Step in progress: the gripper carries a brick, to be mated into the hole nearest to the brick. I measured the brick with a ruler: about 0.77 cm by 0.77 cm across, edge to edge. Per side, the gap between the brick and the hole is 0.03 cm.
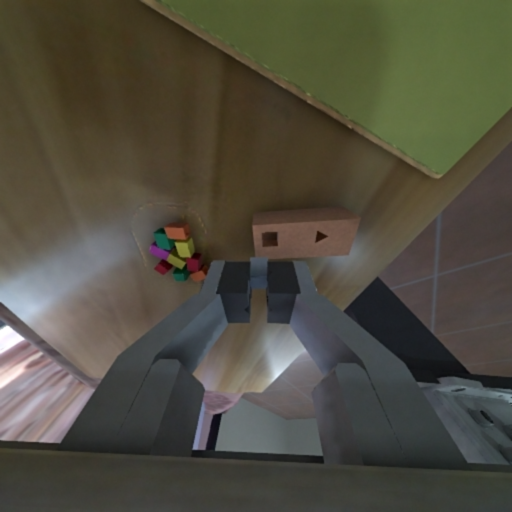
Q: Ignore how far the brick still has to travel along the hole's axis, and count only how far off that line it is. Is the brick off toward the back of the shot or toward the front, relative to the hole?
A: Toward the back

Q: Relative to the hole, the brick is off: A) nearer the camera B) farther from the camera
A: B

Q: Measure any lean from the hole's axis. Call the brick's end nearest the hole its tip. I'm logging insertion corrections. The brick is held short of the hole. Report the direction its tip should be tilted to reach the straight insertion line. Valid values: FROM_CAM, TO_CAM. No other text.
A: FROM_CAM

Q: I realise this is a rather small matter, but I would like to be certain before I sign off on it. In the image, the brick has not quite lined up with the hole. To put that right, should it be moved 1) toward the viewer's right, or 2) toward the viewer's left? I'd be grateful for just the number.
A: 1
